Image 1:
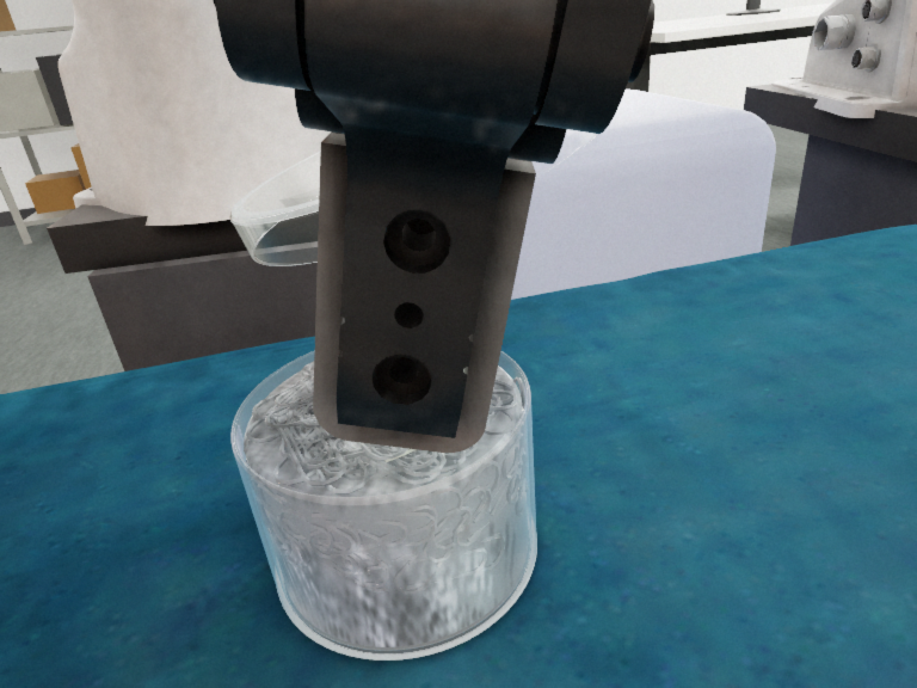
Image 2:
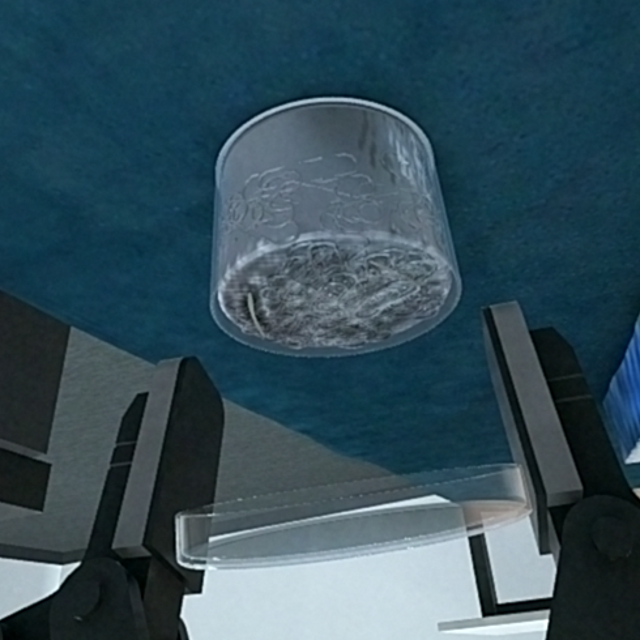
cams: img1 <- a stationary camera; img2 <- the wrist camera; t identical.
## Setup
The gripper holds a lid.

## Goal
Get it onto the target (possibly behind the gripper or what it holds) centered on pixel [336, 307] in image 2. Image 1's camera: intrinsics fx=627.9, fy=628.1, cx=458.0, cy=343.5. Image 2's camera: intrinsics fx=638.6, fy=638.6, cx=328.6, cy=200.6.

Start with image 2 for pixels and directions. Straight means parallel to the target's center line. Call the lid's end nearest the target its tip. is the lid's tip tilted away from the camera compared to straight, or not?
no

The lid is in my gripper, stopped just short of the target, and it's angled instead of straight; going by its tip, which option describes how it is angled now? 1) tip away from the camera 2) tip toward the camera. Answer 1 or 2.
2

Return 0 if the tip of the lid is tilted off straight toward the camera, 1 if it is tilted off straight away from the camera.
0

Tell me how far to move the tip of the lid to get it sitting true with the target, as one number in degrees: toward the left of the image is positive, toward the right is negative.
-3.0°

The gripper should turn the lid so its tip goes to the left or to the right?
So the tip goes to the right.

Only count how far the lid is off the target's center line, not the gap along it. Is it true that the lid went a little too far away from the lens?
No

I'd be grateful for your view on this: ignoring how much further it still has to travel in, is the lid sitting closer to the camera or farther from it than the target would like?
closer
